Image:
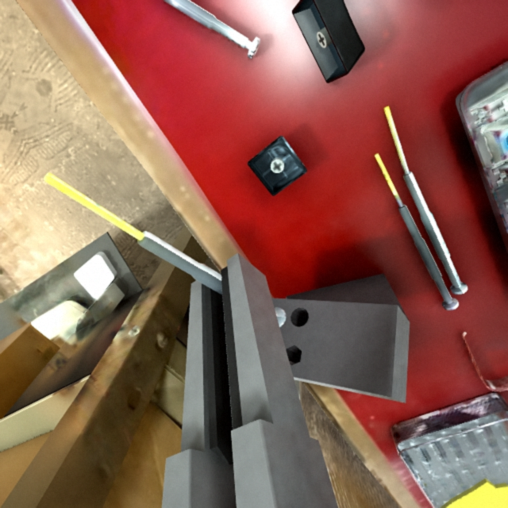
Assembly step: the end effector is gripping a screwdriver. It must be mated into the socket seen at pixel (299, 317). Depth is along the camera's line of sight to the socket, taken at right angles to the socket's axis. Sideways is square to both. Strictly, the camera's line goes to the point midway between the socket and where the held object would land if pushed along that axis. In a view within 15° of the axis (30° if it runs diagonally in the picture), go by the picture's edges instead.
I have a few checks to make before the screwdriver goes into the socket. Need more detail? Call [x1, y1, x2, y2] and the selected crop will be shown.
[230, 290, 330, 390]
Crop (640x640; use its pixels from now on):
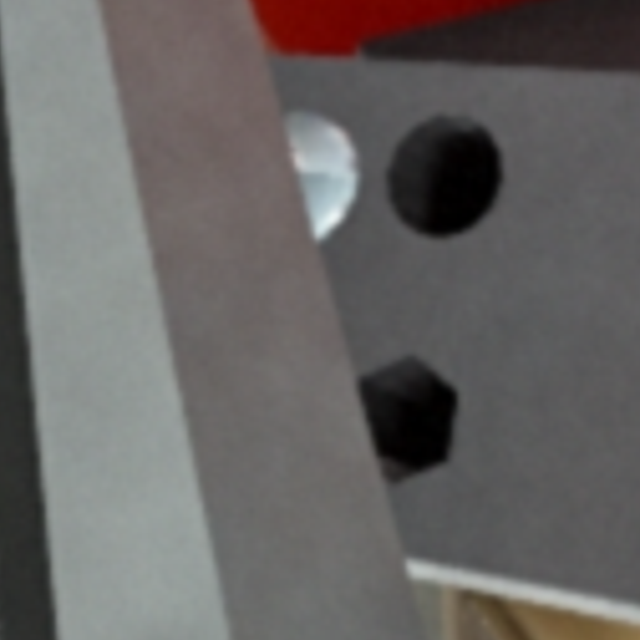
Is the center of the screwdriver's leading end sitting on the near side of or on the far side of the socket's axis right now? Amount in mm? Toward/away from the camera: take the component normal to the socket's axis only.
Near side, 4.0 mm
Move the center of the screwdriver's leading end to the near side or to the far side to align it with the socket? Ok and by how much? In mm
Far side, 4.0 mm
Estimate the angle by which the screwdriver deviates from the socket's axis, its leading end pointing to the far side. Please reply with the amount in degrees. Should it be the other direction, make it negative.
-6
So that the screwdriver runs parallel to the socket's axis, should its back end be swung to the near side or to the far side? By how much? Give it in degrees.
Near side, 6 degrees
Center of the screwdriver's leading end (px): (305, 185)
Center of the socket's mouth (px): (443, 175)
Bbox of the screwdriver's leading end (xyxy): [250, 122, 361, 249]
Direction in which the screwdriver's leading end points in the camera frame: [0.58, 0.45, 0.67]
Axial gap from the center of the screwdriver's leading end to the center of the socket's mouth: 19.3 mm
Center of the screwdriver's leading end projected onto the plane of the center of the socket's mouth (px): (456, 269)
